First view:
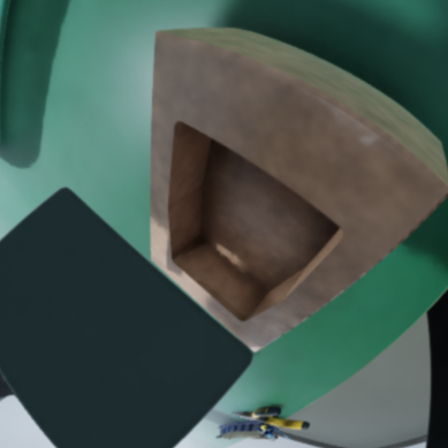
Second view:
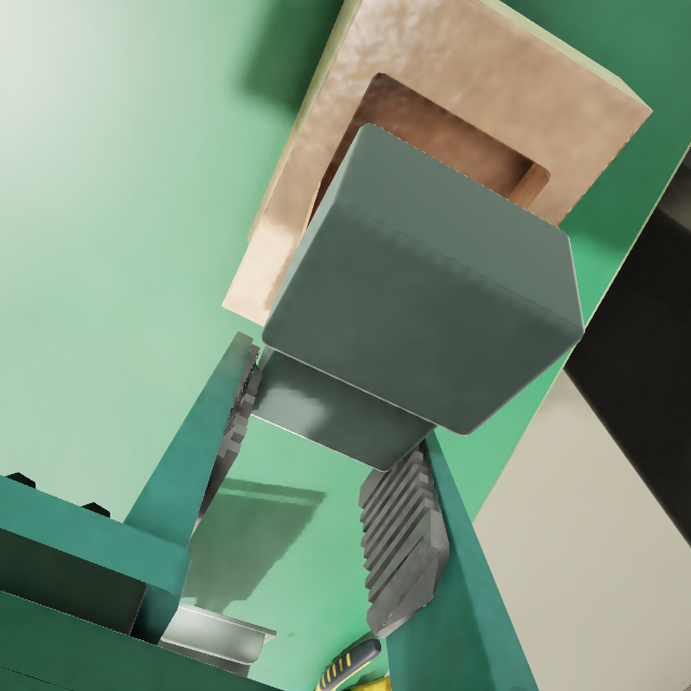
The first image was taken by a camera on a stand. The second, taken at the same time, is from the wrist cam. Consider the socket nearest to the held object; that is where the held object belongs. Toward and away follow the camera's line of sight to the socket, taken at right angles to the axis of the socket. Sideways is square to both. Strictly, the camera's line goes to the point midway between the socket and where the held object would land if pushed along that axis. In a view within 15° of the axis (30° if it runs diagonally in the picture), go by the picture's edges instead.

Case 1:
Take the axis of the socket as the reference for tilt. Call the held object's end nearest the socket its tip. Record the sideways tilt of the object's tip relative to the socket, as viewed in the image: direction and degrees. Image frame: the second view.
Right, 2°

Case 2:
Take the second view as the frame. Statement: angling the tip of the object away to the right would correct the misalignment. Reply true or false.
false

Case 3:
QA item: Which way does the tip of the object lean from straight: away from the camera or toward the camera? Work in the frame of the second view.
The tip leans 7° toward the camera.

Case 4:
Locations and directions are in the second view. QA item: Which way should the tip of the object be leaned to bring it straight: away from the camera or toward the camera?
The tip should be leaned 7° away from the camera.

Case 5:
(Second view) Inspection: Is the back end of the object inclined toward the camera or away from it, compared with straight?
The back end is inclined 7° away from the camera.
